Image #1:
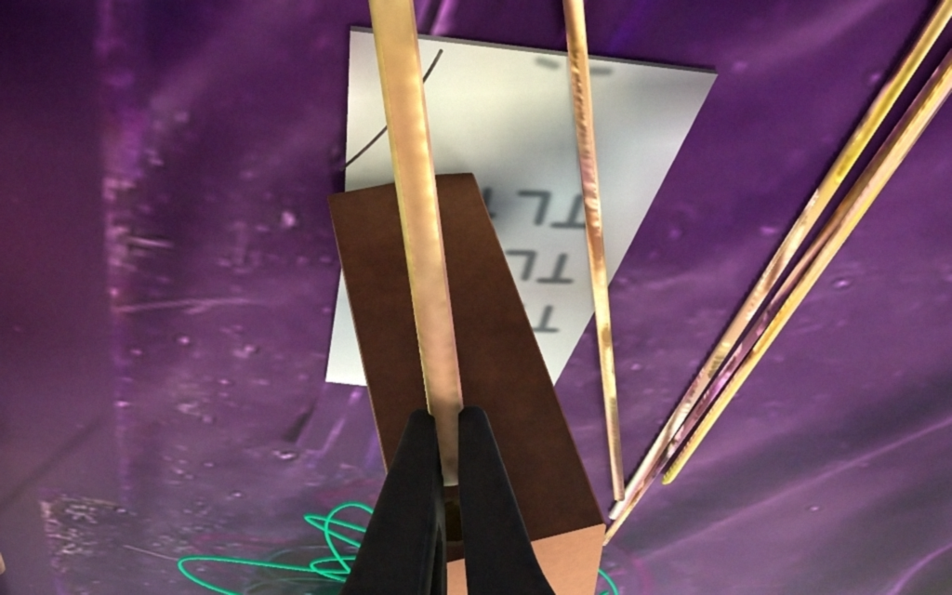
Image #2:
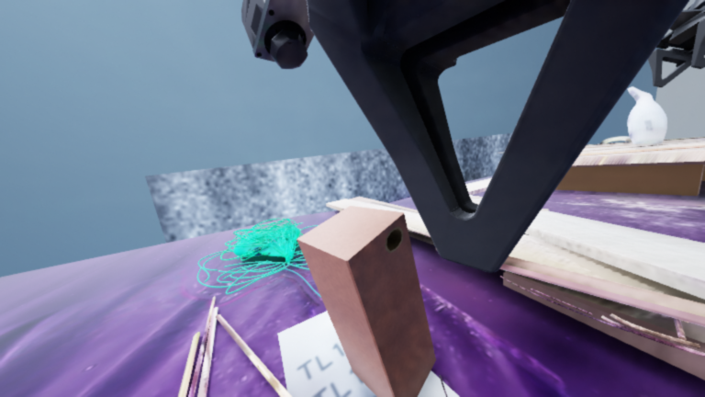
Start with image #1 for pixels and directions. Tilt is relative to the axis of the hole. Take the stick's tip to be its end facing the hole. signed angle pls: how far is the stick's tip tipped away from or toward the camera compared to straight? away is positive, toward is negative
-3°
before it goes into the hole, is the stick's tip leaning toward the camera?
yes
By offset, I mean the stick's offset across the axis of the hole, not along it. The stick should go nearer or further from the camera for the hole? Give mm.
Further, 2.2 mm.
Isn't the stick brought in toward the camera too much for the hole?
Yes
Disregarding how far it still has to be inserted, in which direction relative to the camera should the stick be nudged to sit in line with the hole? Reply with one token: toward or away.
away
